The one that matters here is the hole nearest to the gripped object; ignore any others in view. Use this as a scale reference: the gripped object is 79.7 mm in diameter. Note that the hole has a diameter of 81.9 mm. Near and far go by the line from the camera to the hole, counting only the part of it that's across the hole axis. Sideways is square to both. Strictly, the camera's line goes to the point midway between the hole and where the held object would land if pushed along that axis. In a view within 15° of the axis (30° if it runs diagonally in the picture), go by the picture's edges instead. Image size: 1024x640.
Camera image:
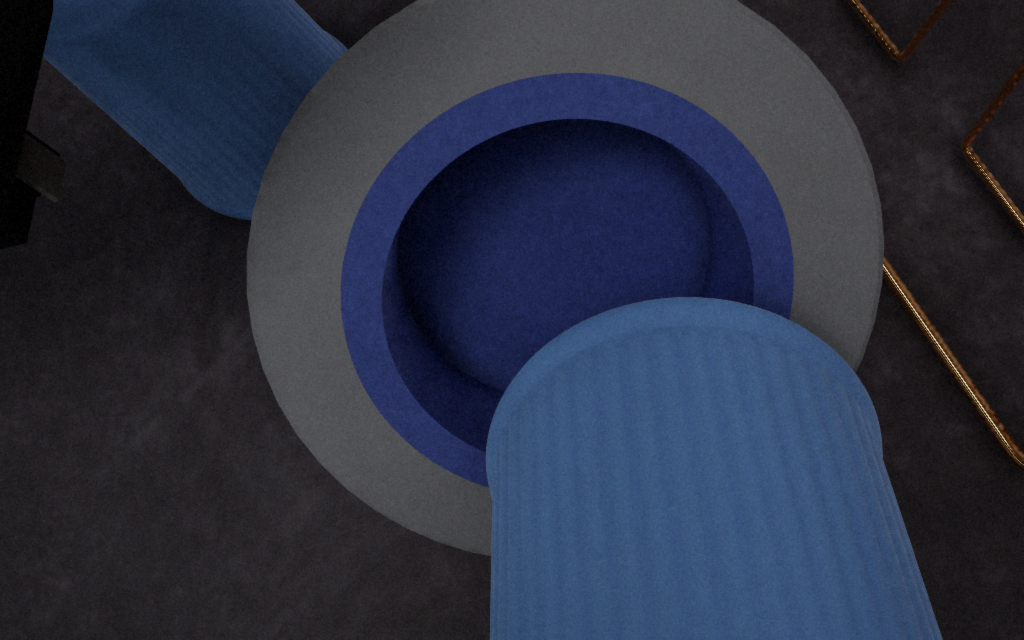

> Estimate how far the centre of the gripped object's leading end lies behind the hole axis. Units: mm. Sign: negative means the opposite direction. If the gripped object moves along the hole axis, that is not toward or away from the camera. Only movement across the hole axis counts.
32.7
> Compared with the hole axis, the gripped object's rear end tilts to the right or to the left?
left
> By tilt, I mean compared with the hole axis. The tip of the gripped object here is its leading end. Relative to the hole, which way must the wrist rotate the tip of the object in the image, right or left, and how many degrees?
Left, 9.0 degrees
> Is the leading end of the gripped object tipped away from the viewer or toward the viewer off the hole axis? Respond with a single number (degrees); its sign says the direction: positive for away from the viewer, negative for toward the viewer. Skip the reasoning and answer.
-1.6
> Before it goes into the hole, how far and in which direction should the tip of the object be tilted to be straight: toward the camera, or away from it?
1.6° away from the camera
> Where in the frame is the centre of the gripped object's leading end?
[676, 467]
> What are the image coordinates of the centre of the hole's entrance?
[568, 308]
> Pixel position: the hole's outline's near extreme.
[501, 133]
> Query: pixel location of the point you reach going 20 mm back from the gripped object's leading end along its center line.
[686, 534]
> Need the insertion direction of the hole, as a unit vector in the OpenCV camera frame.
[-0.04, -0.38, 0.92]
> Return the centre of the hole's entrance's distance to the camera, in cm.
17.2 cm
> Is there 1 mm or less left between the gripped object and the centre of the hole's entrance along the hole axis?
no
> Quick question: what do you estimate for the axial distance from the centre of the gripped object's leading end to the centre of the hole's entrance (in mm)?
22.2
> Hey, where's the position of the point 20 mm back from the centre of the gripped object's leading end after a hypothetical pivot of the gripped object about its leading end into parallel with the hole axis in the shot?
[702, 528]
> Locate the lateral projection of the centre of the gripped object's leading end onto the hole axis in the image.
[581, 351]
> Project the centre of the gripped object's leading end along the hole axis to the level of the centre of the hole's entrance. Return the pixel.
[654, 414]
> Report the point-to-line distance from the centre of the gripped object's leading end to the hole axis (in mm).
34.2
